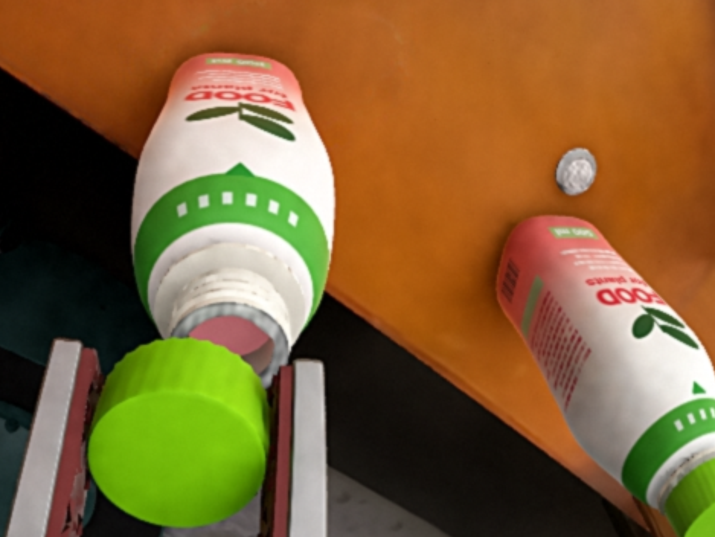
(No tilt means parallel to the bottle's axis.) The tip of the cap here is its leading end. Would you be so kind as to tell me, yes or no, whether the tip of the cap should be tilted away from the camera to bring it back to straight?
No

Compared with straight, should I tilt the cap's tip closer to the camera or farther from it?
Closer to the camera.

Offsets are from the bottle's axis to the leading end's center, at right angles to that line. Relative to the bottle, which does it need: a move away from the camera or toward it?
toward

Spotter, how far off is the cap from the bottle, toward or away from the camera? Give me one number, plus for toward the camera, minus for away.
-1 mm

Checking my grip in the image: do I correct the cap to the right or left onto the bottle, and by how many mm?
Right, 8 mm

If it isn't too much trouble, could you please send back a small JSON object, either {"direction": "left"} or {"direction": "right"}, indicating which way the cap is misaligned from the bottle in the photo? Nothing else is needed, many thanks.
{"direction": "left"}

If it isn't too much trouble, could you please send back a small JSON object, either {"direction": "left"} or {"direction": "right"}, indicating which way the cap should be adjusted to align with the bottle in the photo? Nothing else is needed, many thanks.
{"direction": "right"}
